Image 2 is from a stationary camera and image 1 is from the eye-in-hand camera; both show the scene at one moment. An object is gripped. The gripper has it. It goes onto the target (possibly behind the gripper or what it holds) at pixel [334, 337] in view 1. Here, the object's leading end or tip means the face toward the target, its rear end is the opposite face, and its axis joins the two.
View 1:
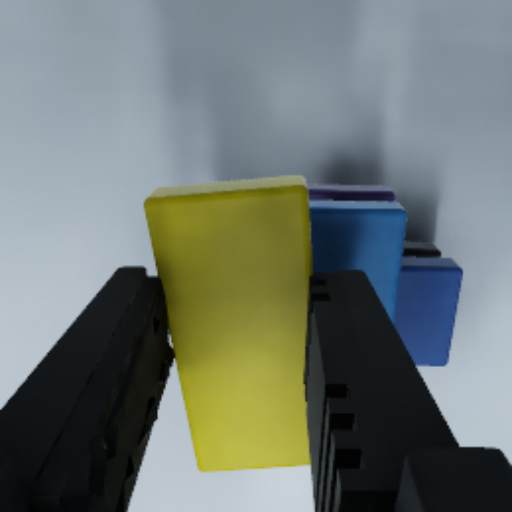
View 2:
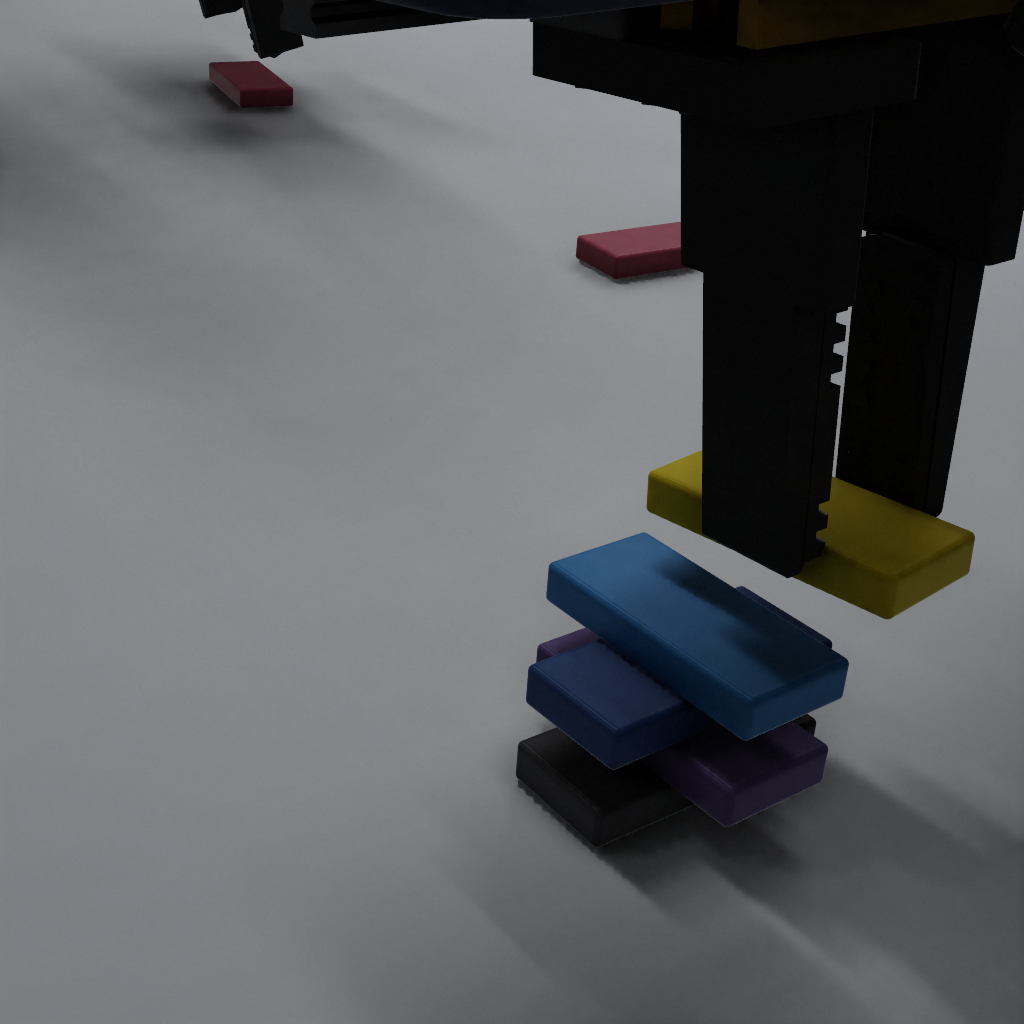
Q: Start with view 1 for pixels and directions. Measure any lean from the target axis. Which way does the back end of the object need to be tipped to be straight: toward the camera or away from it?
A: The back end needs to be tipped toward the camera.
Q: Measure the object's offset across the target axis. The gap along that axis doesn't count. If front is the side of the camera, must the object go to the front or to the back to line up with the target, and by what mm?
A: To the back, 7 mm.
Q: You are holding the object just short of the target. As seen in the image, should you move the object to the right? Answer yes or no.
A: Yes
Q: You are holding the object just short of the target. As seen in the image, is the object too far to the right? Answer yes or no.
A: No
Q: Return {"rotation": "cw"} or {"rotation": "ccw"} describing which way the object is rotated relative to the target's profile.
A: {"rotation": "ccw"}
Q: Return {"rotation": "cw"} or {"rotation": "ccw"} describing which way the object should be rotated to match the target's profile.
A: {"rotation": "cw"}
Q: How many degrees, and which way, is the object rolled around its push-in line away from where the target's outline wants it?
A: 6° counterclockwise.
